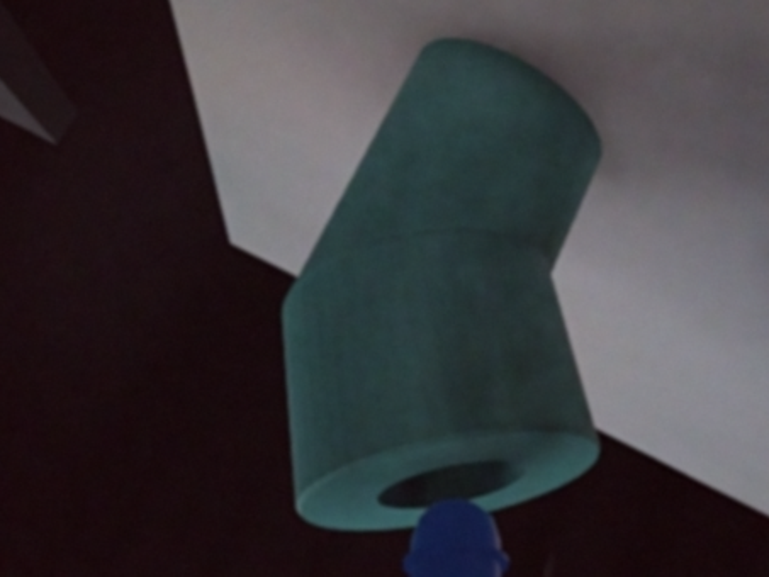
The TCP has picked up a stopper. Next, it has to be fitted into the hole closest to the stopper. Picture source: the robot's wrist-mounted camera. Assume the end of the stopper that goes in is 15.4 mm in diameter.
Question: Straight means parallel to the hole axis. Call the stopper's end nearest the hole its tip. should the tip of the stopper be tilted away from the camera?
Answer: no

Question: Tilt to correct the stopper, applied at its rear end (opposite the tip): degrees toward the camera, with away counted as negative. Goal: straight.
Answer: -10°

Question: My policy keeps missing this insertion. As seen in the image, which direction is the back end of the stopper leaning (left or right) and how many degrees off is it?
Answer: Left, 9 degrees
